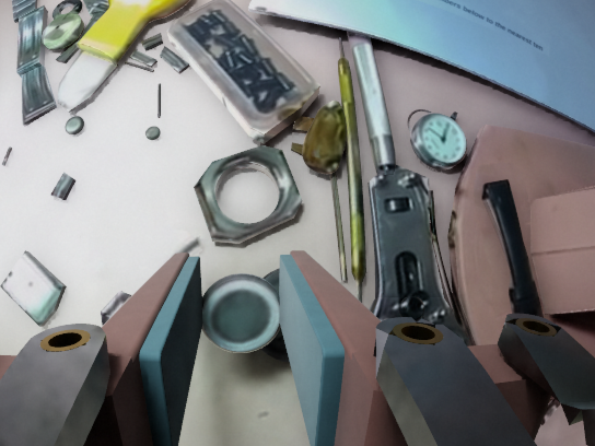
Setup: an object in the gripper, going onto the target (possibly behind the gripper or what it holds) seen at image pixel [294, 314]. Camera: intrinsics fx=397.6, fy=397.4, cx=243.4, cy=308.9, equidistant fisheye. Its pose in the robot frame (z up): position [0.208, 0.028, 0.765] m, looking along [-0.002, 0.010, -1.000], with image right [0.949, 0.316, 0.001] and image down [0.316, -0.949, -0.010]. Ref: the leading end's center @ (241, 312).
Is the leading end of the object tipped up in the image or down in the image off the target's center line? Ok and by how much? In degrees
Hard to tell from this view: probably between 28° up and 0°. A closer look or another angle would help.
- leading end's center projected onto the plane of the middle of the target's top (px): (241, 312)
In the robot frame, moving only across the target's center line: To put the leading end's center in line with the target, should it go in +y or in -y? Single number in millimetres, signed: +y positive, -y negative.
5.1
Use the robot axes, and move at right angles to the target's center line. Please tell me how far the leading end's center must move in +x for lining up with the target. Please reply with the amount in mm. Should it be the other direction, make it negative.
17.2
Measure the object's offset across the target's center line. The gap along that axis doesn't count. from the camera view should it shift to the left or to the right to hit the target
to the right
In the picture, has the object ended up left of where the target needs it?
Yes
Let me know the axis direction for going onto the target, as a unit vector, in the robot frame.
[0.00, 0.00, -1.00]
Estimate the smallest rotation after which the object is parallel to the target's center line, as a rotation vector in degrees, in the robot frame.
[-19, -7, 0]
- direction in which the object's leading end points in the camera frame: [-0.02, -0.34, 0.94]
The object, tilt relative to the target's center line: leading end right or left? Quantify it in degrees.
Can't tell exactly from this view: probably between 18° left and 10° right. I'd look again from closer, or from another side.
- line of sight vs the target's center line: 7°
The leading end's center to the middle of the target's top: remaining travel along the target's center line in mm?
Can't tell exactly from nearly end-on: probably 15 to 29 mm. A side view would help.
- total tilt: 20°
